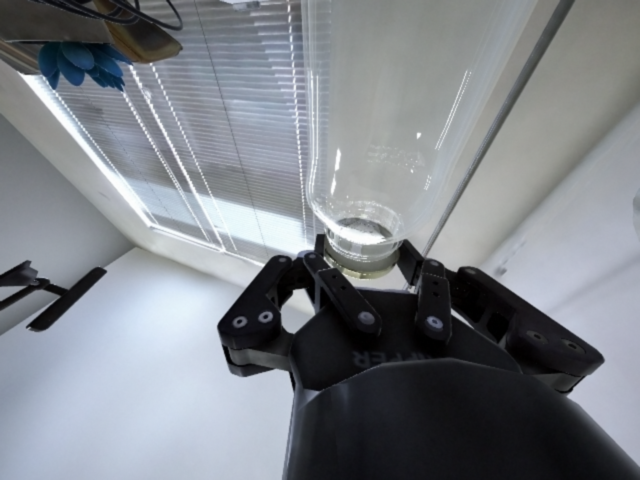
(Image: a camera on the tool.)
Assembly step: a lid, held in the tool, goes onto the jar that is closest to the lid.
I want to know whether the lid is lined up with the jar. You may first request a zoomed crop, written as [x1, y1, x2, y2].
[290, 160, 430, 300]
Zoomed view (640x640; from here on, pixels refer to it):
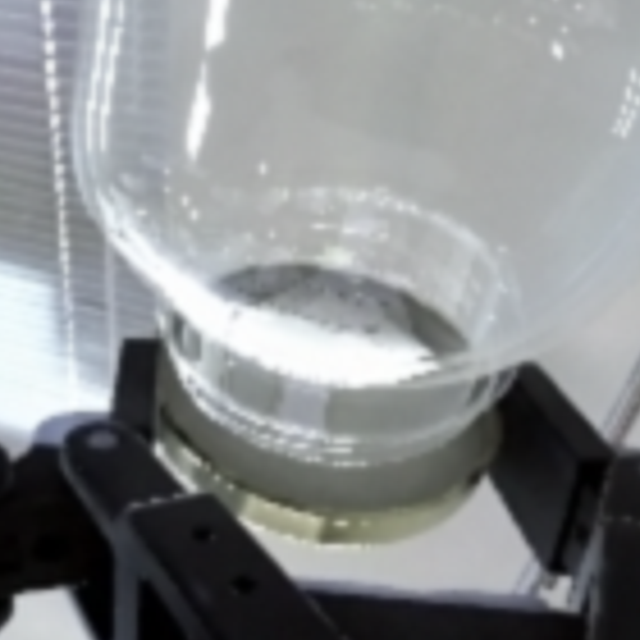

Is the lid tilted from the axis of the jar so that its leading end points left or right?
Right

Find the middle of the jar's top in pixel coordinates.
x=325, y=345

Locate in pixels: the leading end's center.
x=324, y=371

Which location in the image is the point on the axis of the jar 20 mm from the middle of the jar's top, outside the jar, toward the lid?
x=310, y=419

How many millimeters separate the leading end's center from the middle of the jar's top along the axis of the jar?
6.1 mm

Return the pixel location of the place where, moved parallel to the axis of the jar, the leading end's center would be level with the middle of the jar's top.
x=329, y=347

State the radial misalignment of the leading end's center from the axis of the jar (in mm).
0.7 mm
